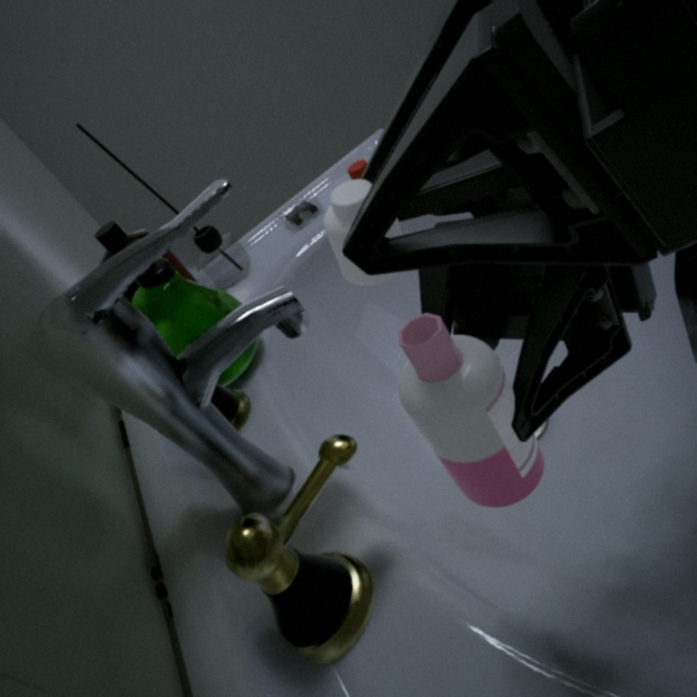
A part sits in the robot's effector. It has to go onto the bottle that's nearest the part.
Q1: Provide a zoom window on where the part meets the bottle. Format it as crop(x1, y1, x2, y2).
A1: crop(230, 150, 500, 420)
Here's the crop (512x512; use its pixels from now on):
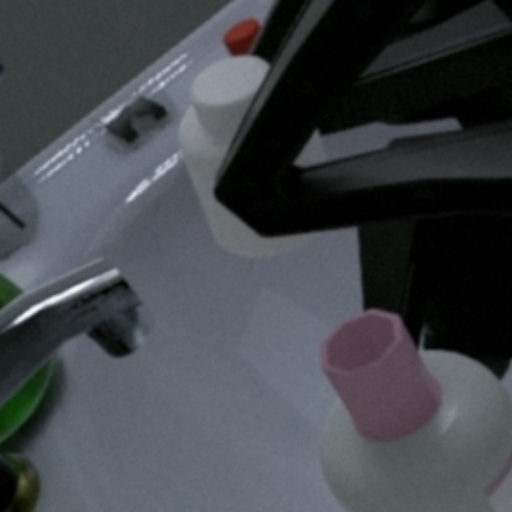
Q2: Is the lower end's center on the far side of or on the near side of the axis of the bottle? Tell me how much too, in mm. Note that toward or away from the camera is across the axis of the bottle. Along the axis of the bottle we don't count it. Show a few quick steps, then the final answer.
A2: Lower end at [273, 212], bottle at [360, 341]
Gap along the axis ≈ 33.1 mm
Pushed straight on, it lands at [344, 334]
Its miss has a component of 14.9 px to the far side
Scale that way ≈ 3.08 px/mm
Offset = 14.9 / 3.08 = 4.8 mm
Answer: far side, 4.8 mm
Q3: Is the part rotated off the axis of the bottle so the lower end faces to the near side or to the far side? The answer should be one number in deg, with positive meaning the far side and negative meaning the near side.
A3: 10
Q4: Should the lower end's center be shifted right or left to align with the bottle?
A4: right
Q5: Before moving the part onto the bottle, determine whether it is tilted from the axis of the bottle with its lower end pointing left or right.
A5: left
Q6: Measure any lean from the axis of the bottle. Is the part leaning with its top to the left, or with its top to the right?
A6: Top to the right
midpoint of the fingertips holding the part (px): [261, 156]
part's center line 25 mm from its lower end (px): [236, 102]
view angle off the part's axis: 50 degrees
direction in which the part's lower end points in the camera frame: [0.27, 0.62, 0.73]
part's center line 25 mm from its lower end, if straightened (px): [208, 102]
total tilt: 14 degrees
